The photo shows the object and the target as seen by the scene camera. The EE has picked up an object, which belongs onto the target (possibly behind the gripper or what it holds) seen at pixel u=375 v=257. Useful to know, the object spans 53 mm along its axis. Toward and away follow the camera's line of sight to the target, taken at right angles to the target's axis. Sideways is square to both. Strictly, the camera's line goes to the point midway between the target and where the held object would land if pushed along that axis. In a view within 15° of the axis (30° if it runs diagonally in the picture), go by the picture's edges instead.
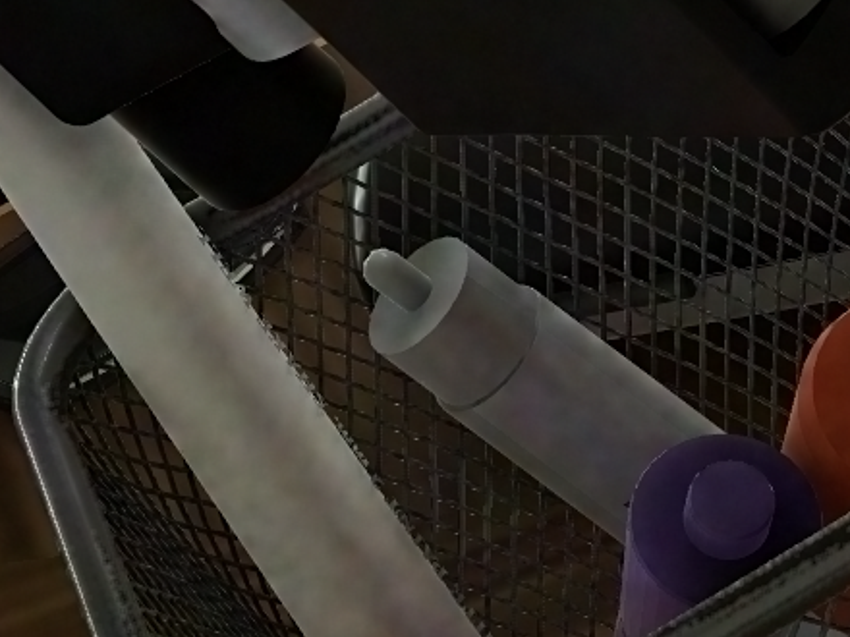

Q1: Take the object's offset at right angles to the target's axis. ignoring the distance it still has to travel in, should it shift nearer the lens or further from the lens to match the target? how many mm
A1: further from the lens, 6 mm
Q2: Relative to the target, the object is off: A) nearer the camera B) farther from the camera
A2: A
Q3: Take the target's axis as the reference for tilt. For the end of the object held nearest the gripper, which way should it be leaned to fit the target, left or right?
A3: right
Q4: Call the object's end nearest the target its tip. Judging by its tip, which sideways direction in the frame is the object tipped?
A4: Right
